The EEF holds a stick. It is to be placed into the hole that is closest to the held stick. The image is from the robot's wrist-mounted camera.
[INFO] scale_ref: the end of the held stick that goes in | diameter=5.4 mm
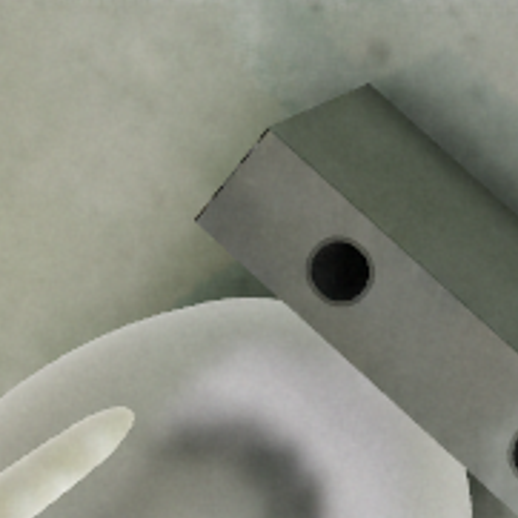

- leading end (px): x=124, y=416
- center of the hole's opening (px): x=339, y=271
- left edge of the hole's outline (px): x=310, y=268
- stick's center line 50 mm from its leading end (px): x=21, y=491
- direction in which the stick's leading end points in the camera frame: [0.28, -0.21, 0.94]
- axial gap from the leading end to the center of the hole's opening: 111.6 mm
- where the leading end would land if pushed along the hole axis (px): x=393, y=247
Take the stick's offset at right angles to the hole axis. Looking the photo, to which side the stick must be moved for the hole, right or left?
Left
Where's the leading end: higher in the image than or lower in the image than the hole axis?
higher
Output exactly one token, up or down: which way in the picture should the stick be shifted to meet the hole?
down
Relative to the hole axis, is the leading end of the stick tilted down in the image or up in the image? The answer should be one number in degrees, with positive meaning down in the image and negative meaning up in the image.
6
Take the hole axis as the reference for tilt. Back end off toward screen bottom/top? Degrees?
Toward screen top, 6°
